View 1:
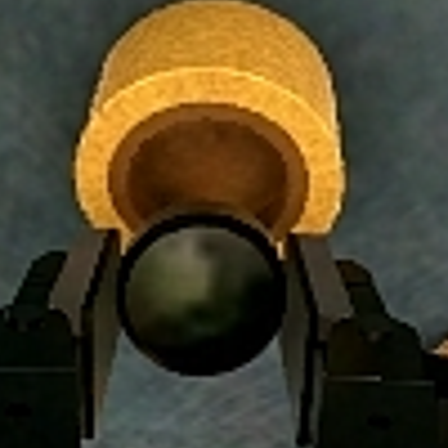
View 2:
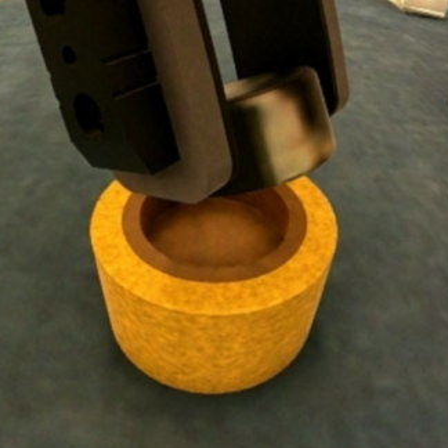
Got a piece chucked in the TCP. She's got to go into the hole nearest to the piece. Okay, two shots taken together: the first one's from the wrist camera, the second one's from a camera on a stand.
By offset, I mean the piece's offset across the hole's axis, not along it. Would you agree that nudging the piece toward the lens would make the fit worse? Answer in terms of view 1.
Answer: No
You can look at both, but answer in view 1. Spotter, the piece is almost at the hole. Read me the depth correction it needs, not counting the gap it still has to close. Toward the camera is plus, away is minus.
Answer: +9.1 mm
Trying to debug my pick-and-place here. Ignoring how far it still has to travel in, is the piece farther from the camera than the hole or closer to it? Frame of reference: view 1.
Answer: Farther
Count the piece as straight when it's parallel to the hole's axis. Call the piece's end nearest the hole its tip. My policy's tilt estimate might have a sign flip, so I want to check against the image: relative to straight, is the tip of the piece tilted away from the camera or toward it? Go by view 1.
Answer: The tip is tilted away from the camera.
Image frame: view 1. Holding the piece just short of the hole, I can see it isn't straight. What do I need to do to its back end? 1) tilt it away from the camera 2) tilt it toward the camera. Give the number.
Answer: 1
